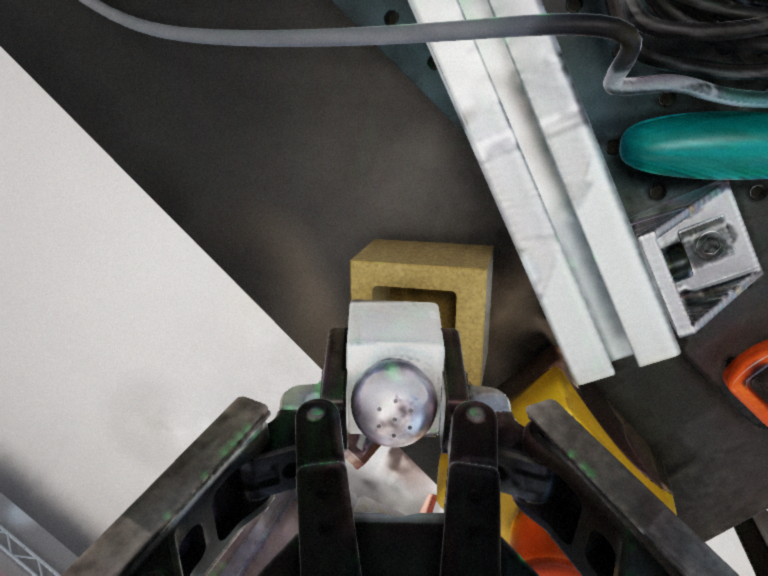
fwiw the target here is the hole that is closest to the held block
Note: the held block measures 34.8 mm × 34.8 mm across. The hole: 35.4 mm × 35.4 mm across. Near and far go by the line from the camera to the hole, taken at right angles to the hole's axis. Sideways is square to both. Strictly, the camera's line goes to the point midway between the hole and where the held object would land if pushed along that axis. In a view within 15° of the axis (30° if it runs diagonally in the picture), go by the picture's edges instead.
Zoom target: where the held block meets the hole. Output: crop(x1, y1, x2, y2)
crop(230, 220, 570, 560)
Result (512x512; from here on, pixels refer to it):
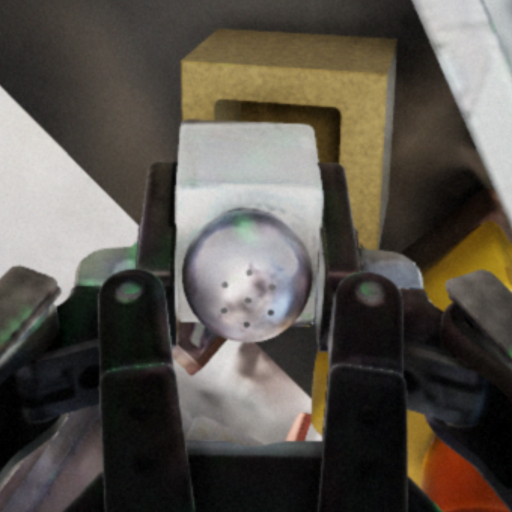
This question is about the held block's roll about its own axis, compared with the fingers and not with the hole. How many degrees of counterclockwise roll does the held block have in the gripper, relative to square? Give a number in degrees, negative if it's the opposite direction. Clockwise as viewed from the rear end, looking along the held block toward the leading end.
-2
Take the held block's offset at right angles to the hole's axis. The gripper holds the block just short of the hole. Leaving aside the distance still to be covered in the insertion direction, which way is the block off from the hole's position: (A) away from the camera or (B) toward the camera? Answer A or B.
A
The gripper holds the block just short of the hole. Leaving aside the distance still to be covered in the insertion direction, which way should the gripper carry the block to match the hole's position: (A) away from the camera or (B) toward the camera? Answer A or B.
B
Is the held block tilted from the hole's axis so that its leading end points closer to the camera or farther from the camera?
Farther
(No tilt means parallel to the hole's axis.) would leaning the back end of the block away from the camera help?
yes
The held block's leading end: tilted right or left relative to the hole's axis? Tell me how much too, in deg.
Left, 8 deg
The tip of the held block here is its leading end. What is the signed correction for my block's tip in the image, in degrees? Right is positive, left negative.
8°
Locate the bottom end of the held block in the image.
x=244, y=185
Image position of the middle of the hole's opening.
x=275, y=163
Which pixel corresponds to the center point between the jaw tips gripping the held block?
x=245, y=194
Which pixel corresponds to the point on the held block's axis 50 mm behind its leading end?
x=246, y=246
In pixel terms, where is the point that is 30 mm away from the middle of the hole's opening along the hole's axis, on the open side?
x=252, y=206
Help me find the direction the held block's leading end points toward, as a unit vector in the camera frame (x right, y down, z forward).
[0.01, -0.16, 0.99]
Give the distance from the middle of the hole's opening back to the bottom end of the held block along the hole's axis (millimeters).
16 mm
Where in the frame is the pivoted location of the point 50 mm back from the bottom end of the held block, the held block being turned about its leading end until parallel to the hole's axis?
x=191, y=274
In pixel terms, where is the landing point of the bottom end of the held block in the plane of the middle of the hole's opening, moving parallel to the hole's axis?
x=257, y=163
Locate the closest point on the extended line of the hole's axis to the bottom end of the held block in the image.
x=264, y=185
